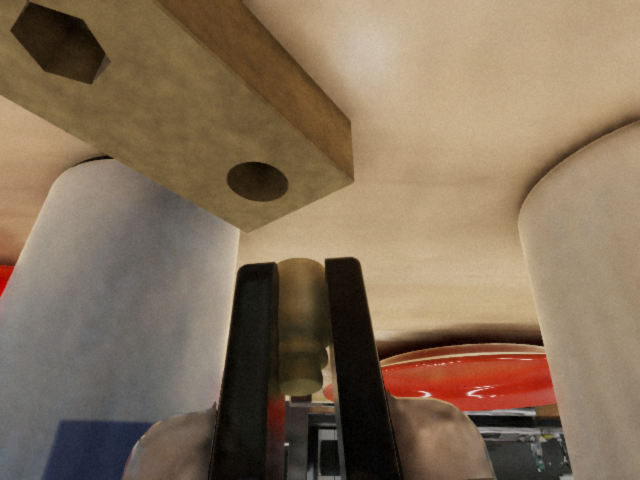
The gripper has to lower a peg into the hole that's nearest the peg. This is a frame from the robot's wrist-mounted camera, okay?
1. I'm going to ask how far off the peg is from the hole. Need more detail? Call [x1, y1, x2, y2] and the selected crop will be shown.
[140, 130, 490, 480]
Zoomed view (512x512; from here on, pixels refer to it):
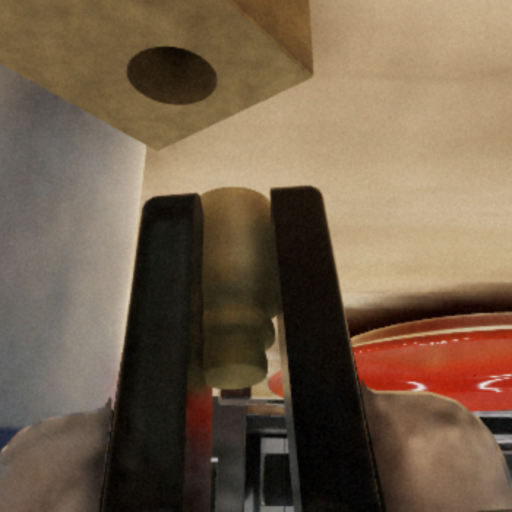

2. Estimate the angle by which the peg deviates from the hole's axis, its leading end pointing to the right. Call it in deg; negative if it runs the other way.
-2

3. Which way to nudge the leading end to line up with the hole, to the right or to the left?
Left

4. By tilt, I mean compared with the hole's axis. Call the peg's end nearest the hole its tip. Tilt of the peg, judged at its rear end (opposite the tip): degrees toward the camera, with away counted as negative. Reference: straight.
11°

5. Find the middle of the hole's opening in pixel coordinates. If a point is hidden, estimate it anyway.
[172, 77]

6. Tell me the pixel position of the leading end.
[231, 212]

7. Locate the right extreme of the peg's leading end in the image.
[275, 213]

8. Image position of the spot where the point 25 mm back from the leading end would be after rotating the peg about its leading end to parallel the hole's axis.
[225, 390]

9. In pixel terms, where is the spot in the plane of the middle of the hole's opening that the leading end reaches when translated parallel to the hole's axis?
[235, 80]

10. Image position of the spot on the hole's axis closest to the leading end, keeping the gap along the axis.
[158, 210]
